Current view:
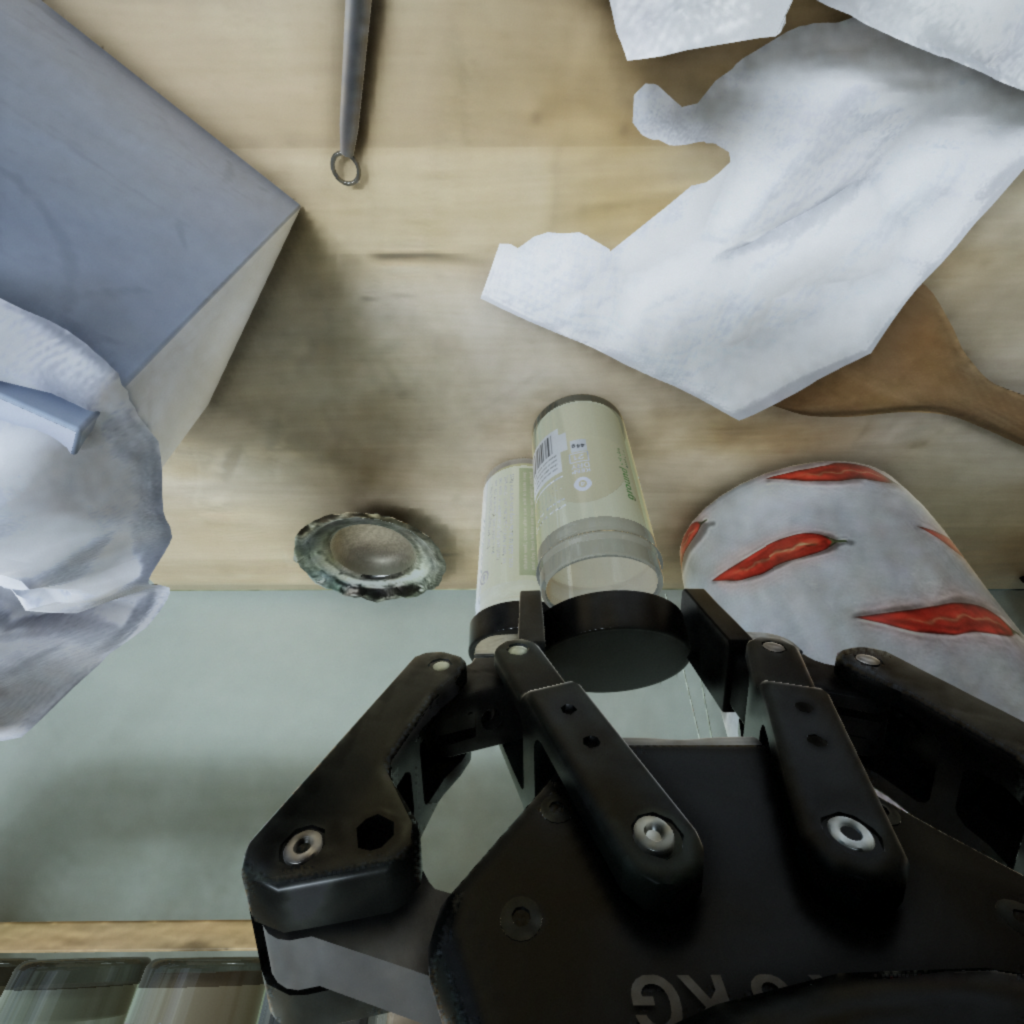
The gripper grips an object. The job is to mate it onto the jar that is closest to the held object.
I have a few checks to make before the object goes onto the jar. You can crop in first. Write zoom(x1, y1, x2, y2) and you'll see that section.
zoom(460, 420, 720, 680)
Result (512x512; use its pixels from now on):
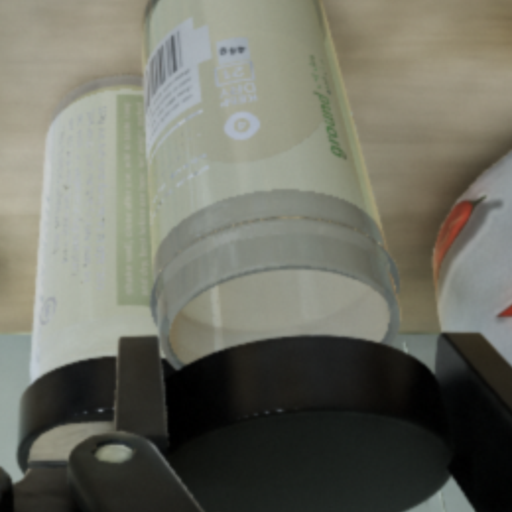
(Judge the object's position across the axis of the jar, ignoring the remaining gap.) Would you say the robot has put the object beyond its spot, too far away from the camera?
No
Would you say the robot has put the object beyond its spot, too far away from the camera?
No
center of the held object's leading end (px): (289, 412)
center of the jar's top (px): (278, 336)
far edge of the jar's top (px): (287, 395)
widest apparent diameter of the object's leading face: 295 px
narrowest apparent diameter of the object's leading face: 138 px
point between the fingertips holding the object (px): (292, 378)
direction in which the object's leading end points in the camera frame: [-0.01, -0.75, 0.66]
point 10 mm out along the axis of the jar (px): (285, 381)
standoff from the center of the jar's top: 18 mm
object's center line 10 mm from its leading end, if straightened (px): (297, 465)
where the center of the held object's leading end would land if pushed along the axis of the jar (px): (276, 325)
